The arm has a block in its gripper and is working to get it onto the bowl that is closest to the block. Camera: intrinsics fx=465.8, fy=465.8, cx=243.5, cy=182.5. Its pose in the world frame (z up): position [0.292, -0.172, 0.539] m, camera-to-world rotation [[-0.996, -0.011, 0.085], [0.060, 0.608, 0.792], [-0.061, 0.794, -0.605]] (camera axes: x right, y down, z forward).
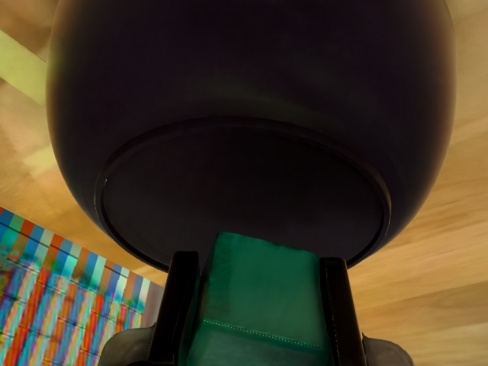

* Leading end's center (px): (258, 268)
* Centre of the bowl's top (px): (240, 222)
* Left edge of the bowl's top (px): (104, 214)
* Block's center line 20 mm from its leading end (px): (256, 320)
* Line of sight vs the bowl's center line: 58 degrees
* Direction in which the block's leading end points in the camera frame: [0.06, -0.57, 0.82]
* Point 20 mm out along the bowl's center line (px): (237, 273)
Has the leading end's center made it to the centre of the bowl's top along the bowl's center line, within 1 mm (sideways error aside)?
No
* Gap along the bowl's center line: 24 mm
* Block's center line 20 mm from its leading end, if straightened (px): (255, 331)
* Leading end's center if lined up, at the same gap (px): (236, 283)
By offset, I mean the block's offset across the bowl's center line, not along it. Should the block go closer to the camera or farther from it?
Farther
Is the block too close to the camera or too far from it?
Too close
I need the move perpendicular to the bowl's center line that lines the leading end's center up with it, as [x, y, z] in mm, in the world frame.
[7.7, 11.2, 0.0]
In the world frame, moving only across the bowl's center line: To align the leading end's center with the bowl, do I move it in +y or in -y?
+y
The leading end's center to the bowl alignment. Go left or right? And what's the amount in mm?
7 mm left
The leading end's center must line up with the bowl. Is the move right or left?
Left
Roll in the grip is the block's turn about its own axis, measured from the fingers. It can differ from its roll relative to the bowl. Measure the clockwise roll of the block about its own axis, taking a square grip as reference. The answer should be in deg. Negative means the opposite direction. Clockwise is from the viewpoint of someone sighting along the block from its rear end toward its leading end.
16
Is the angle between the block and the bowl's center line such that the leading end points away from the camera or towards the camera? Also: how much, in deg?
18 degrees away
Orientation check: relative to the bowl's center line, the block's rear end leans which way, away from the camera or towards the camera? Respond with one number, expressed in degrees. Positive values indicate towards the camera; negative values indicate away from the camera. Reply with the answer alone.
18
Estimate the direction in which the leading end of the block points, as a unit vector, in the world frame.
[0.02, 0.30, -0.95]
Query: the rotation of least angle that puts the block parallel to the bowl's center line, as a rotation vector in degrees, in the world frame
[-18, 1, 0]
